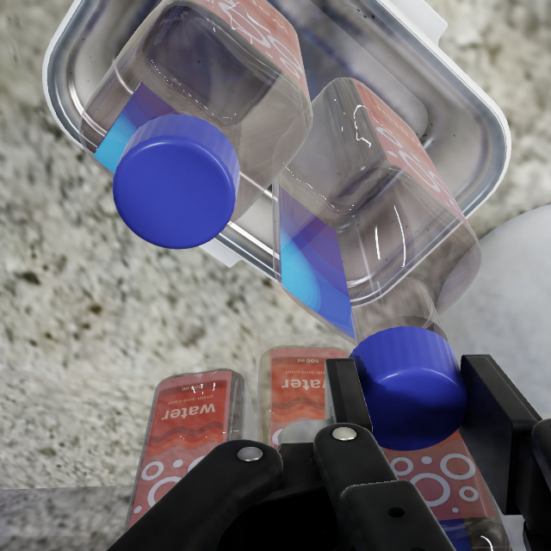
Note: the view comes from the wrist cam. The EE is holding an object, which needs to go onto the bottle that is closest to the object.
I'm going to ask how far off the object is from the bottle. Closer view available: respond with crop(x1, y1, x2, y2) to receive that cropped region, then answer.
crop(320, 290, 490, 460)
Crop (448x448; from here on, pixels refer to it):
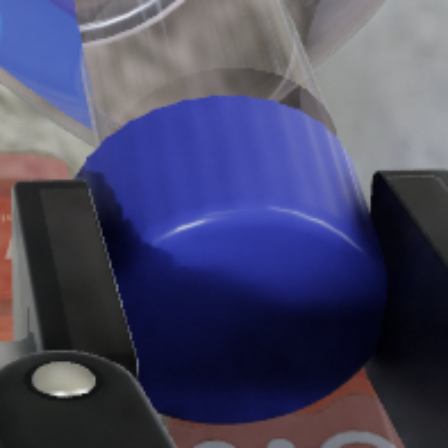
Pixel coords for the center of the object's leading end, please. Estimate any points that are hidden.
[211, 211]
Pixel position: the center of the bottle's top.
[219, 165]
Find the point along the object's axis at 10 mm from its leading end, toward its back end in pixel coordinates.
[227, 278]
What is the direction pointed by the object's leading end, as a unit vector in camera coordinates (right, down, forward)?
[0.00, -0.55, 0.84]
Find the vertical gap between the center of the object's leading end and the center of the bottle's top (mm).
6.6
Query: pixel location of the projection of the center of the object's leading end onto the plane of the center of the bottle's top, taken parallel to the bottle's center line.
[200, 172]
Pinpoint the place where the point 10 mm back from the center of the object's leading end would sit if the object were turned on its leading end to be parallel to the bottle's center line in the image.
[228, 275]
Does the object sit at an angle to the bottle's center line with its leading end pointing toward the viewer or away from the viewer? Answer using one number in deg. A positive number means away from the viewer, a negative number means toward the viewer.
-2
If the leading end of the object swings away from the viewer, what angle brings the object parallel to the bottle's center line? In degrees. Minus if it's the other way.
2
